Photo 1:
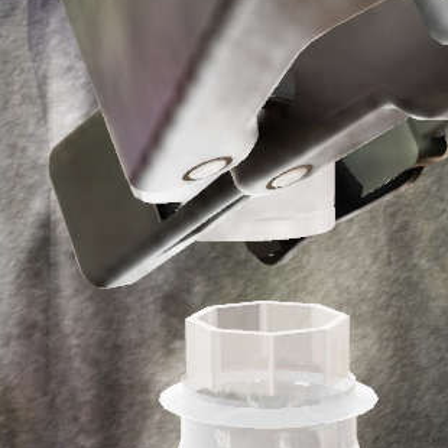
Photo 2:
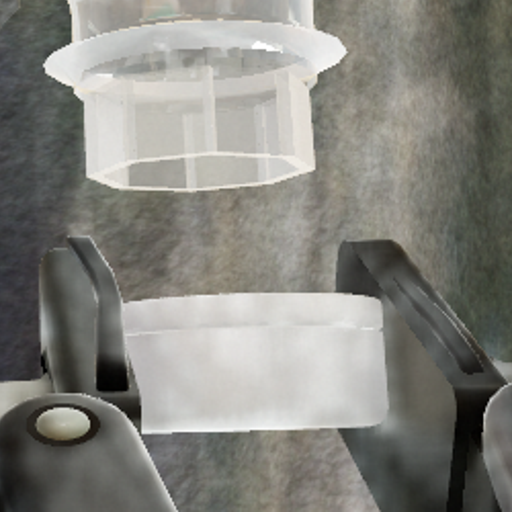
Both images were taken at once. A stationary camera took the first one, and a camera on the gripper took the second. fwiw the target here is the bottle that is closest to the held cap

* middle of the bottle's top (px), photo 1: [266, 316]
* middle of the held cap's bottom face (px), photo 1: [233, 226]
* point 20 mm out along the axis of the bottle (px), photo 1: [265, 178]
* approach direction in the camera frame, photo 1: [0.01, 0.99, 0.12]
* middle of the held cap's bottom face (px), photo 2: [238, 306]
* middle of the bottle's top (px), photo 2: [202, 173]
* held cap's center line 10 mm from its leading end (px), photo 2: [244, 407]
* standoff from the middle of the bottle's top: 13 mm
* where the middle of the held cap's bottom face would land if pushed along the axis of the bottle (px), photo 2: [230, 177]
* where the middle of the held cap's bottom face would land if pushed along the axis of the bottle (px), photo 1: [234, 317]
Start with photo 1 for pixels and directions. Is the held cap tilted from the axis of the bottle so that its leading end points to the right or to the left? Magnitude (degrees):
0 degrees
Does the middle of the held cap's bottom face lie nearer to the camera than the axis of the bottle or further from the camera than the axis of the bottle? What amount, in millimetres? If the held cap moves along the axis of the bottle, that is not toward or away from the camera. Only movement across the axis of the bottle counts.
0 mm
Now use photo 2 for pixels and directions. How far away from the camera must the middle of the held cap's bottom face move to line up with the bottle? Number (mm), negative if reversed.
-4
